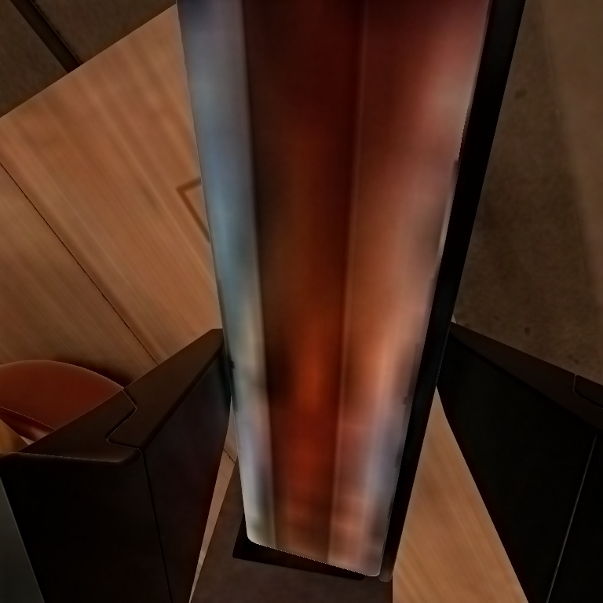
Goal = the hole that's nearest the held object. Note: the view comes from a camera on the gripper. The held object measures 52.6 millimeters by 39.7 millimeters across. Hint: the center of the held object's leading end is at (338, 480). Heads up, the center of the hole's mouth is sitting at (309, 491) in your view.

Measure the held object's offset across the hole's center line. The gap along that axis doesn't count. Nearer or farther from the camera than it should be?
nearer
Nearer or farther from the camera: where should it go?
farther
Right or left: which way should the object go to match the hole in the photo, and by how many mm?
Left, 9.1 mm
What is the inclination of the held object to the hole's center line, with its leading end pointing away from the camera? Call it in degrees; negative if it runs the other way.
1
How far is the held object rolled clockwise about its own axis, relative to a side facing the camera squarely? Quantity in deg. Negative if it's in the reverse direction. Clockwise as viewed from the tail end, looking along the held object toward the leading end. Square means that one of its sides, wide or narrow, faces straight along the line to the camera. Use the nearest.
9
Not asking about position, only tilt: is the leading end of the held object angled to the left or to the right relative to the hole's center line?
right
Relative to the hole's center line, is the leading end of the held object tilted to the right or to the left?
right
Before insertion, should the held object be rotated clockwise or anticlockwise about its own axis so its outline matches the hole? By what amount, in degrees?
anticlockwise, 7 degrees
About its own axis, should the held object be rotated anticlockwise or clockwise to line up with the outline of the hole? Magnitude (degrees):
anticlockwise, 7 degrees
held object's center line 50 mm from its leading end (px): (346, 362)
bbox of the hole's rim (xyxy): [231, 423, 372, 581]
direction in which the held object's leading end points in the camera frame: [0.00, 0.81, 0.59]
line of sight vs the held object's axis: 34 degrees
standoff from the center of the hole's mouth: 25.6 mm
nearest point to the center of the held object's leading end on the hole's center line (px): (312, 446)
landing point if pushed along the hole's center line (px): (332, 525)
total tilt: 2 degrees
